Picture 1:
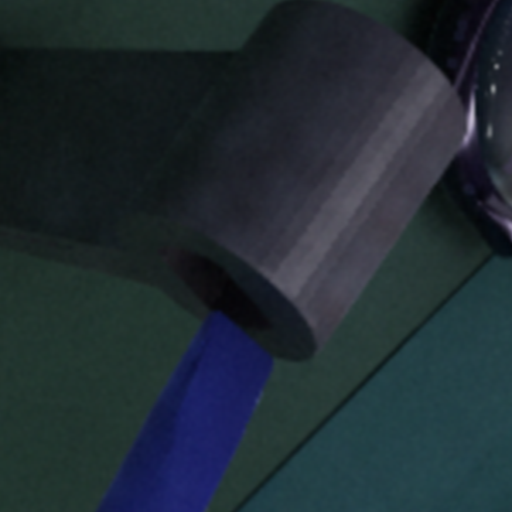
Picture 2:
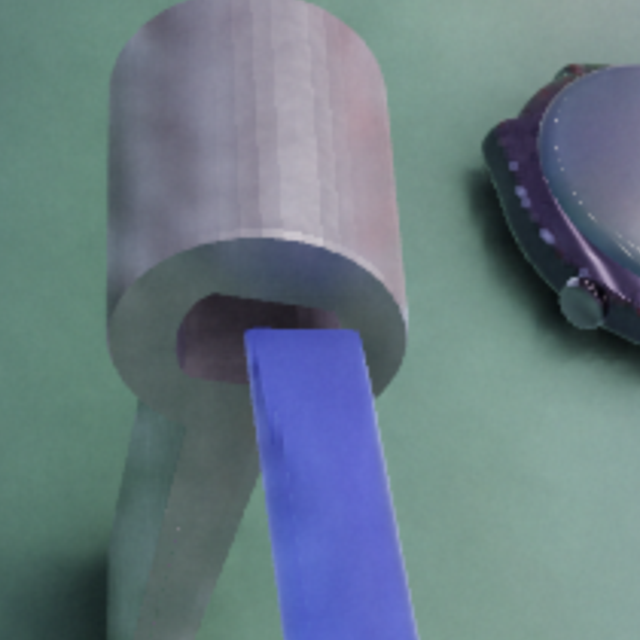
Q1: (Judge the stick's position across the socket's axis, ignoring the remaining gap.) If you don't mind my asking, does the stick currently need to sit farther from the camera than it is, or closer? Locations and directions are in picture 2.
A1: farther
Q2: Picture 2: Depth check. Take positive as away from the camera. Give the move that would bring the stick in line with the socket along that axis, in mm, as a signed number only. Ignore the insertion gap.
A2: +4
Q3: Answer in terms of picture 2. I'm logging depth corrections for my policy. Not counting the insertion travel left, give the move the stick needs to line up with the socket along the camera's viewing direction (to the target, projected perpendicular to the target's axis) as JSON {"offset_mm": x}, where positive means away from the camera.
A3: {"offset_mm": 4}
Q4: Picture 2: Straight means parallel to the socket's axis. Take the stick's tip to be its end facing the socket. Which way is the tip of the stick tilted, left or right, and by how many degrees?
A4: Left, 3.7 degrees
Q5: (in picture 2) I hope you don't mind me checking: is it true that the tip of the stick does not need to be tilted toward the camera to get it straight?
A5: No
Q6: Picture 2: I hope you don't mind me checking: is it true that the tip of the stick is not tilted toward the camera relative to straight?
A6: Yes
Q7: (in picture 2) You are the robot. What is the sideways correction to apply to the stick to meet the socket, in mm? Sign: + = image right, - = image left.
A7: -3 mm
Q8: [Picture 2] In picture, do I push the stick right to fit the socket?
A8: No
